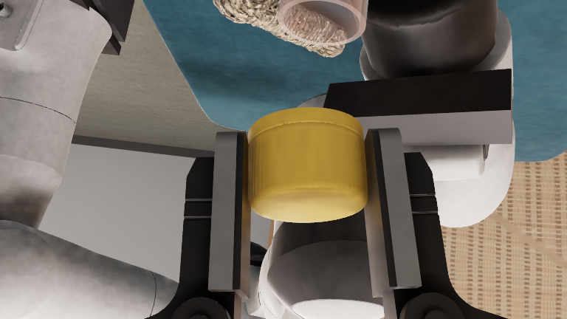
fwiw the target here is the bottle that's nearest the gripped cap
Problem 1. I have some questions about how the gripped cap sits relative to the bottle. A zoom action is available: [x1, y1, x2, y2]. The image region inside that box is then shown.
[140, 0, 440, 300]
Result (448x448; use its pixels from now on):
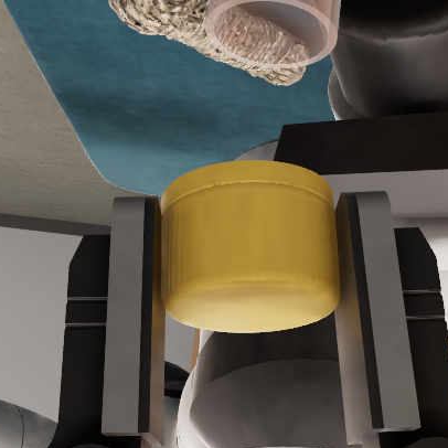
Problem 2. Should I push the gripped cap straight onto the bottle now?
Not yet. Swing the gripped cap's tail end 8 degrees left and 8 degrees farther from the camera, pivoting on its leading end. Then slide it straight on.
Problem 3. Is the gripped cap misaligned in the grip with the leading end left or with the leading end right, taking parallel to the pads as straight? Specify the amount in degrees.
0 degrees
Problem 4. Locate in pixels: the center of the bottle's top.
[270, 35]
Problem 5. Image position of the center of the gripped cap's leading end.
[247, 202]
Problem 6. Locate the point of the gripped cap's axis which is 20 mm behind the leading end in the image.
[250, 309]
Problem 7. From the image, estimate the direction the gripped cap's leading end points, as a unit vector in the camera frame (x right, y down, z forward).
[-0.01, -0.92, 0.39]
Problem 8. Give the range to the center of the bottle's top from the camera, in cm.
14.1 cm
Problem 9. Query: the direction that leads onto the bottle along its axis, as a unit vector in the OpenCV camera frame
[0.13, -0.96, 0.26]
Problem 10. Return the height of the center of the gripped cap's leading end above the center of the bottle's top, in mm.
34 mm
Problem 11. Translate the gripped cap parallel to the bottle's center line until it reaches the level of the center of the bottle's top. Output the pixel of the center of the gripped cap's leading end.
[267, 35]
